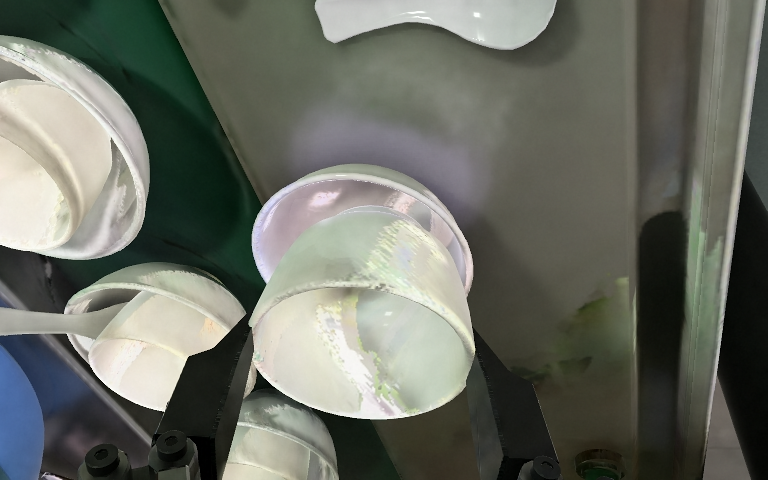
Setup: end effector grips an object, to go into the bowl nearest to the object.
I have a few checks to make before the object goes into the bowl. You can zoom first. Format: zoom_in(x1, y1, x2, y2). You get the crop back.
zoom_in(150, 0, 570, 420)
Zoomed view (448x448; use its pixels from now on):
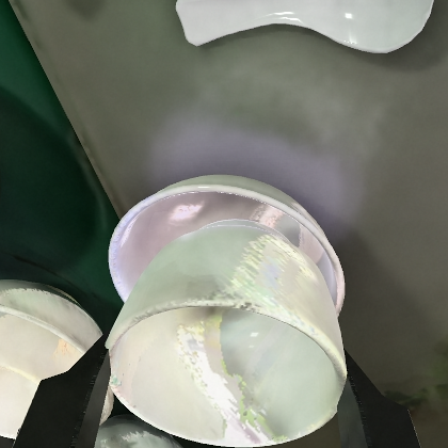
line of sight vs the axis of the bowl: 46°

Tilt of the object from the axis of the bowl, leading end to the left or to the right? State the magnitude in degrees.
left, 4°

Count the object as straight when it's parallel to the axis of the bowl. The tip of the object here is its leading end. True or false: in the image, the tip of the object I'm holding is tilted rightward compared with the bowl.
False

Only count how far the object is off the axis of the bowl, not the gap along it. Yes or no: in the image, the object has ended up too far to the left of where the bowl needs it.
No
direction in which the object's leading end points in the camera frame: [0.09, -0.68, 0.73]
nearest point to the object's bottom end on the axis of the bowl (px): [221, 292]
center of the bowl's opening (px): [223, 285]
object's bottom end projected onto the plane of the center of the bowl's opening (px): [242, 257]
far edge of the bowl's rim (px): [206, 353]
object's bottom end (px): [240, 264]

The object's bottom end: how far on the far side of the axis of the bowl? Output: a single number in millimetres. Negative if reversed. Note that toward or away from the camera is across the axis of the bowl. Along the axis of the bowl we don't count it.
-16

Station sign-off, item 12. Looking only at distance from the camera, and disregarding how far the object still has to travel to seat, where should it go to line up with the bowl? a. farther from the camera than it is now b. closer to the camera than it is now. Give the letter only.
a
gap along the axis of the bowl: 4 mm
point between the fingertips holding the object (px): [226, 339]
